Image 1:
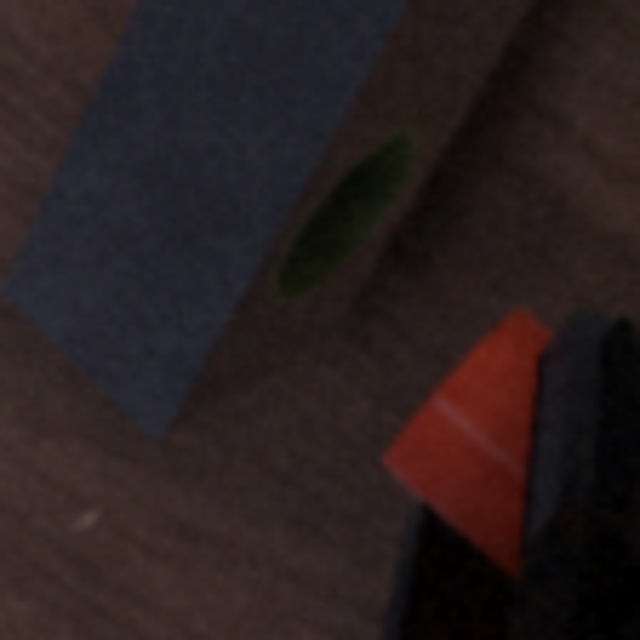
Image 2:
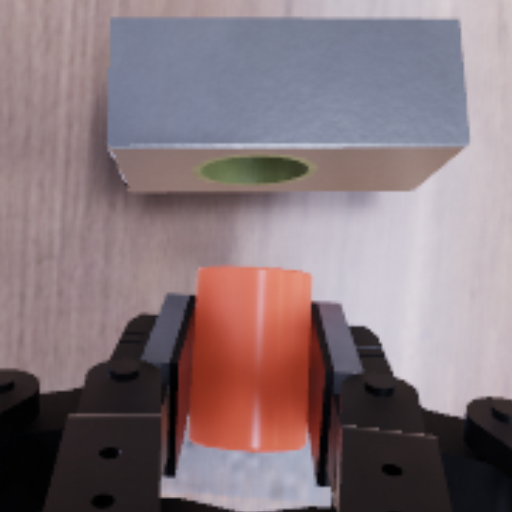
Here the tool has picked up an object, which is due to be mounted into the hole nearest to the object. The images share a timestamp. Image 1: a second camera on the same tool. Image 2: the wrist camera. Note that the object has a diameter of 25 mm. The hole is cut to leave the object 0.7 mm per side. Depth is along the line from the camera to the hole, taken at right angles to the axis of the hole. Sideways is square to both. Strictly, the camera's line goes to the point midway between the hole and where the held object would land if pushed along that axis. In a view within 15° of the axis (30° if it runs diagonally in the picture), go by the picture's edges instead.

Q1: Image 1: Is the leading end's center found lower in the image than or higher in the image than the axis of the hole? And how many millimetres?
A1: lower, 8.1 mm
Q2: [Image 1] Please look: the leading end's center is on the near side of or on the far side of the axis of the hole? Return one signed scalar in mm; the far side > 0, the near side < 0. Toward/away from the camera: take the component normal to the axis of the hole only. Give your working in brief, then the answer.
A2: Image 1: leading end at (452, 386), hole at (347, 217)
Image 2: leading end at (254, 272), hole at (254, 171)
Let g be the gap along the axis, d the offset away from image 1's camera, and s the offset downward in image 1
s ≈ 8.1 mm
In image 1 it looks 22.4 mm out along the axis: 0.96 g + 0.27 d - 0.01 s = 22.4
In image 2 it looks -0.4 mm across the axis (right is positive): -0.57 d - 0.82 s = -0.4
Solving: g = 26.5 mm, d = -11.0 mm
Final answer: -11.0
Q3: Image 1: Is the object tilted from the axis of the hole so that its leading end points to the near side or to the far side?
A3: near side
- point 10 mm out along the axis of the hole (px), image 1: (405, 264)
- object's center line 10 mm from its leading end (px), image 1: (516, 441)
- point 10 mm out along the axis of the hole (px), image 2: (255, 211)
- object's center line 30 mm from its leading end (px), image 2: (248, 414)
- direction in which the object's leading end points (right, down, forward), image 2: [0.05, -0.98, 0.18]
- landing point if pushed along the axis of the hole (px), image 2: (252, 155)
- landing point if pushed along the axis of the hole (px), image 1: (287, 251)
